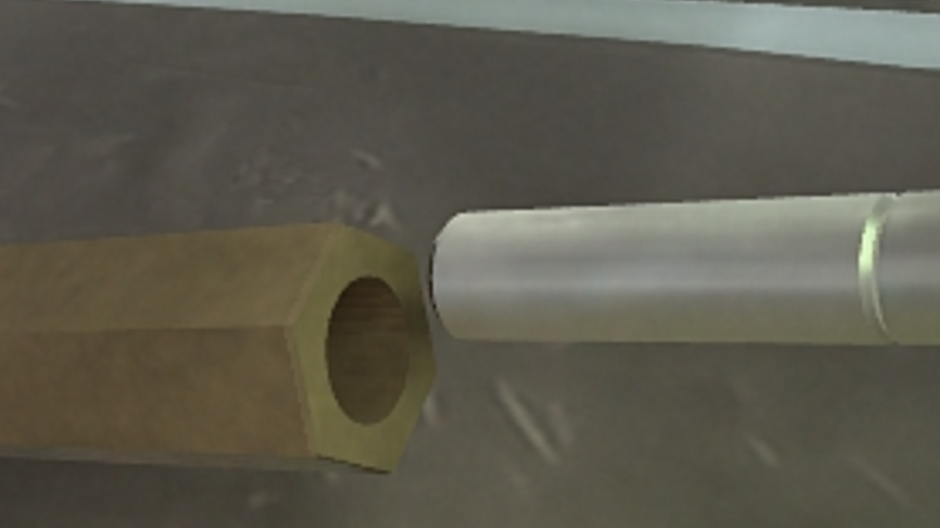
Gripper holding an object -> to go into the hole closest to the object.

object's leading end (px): (455, 276)
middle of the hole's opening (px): (368, 350)
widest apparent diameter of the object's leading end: 126 px
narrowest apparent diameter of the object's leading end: 65 px
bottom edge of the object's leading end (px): (454, 339)
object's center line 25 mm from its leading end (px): (890, 268)
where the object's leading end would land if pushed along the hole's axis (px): (366, 280)
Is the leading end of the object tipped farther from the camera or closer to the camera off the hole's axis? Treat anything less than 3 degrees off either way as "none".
none
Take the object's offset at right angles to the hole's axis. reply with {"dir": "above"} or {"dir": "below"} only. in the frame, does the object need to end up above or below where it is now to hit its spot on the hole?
{"dir": "below"}
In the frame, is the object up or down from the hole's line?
It's up from the line in the frame.
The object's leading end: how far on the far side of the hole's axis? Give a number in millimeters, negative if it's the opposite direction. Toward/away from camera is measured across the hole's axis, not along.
-0.1
